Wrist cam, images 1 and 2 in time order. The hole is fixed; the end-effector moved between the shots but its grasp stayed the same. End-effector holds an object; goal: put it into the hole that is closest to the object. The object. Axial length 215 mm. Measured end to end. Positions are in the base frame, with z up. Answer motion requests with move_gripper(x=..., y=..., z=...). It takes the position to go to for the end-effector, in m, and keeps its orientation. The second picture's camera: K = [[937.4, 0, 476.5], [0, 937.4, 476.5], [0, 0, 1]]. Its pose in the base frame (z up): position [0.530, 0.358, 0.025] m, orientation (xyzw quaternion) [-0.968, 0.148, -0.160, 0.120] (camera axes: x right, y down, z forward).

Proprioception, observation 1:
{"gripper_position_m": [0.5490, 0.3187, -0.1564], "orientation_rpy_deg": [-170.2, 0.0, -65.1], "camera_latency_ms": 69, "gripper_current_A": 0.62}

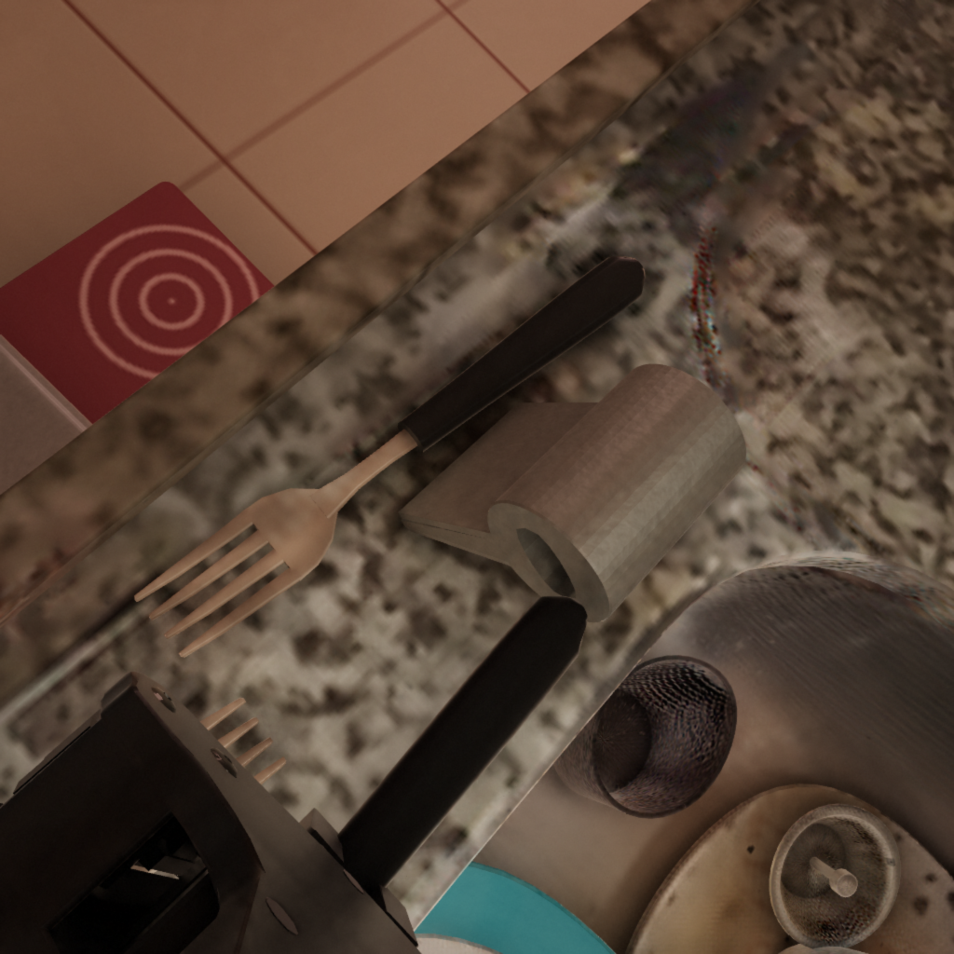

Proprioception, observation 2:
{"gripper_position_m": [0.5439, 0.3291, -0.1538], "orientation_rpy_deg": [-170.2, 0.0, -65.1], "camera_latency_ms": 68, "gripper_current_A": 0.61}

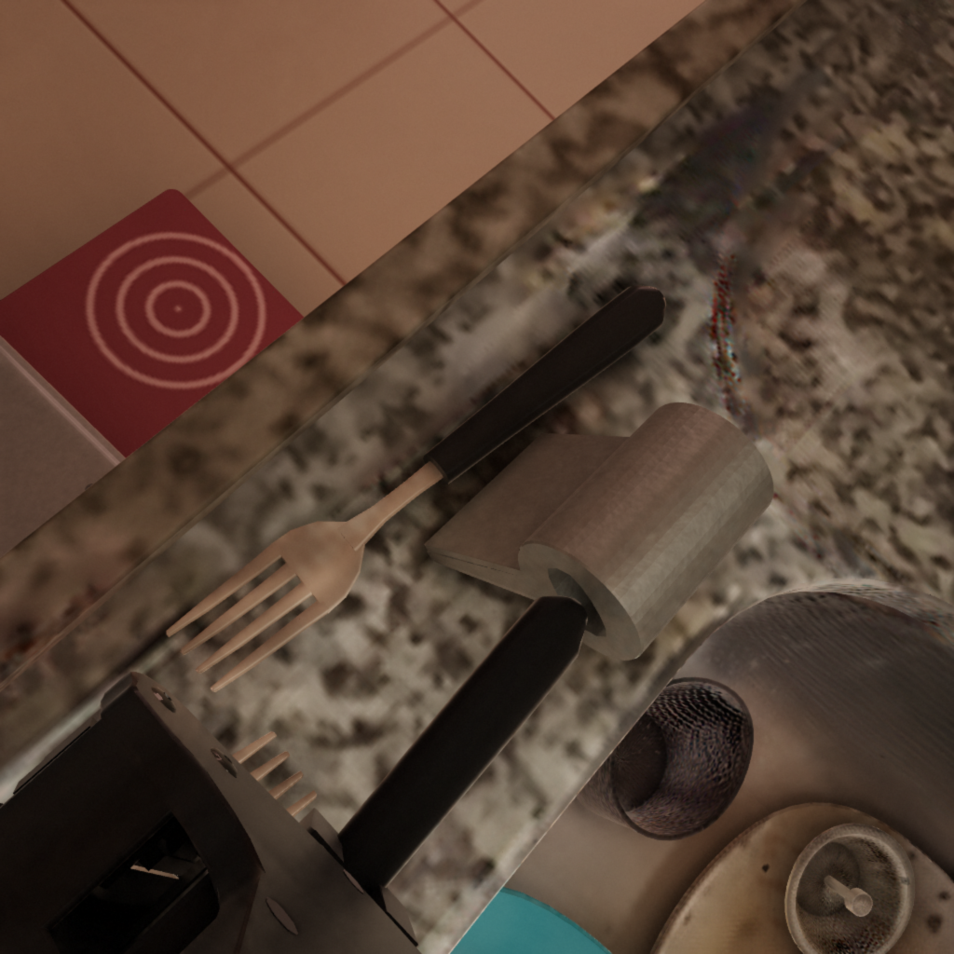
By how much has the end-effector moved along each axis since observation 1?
[-0.0051, 0.0104, 0.0026]
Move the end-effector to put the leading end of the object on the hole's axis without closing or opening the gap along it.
move_gripper(x=0.5443, y=0.3283, z=-0.1606)
